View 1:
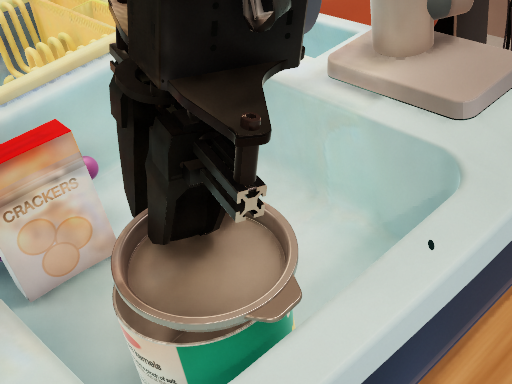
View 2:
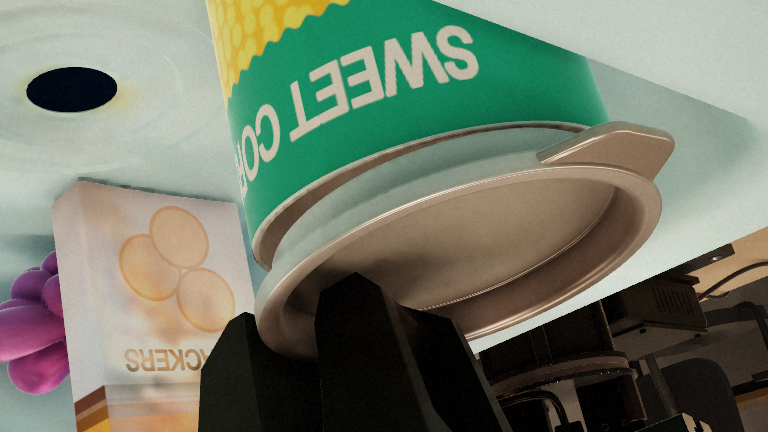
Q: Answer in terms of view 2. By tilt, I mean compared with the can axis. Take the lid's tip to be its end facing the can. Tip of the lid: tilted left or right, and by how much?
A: Left by 3°

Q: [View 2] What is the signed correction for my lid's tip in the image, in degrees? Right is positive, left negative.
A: 3°

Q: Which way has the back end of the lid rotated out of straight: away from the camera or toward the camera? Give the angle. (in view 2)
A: Toward the camera, 5°

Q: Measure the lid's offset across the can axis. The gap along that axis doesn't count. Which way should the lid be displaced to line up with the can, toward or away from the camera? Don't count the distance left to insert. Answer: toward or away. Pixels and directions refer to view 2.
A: away

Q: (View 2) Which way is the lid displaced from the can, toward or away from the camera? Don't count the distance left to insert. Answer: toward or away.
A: toward

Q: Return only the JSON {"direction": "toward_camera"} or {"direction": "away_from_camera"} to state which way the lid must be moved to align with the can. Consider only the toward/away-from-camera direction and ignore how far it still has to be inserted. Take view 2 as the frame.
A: {"direction": "away_from_camera"}
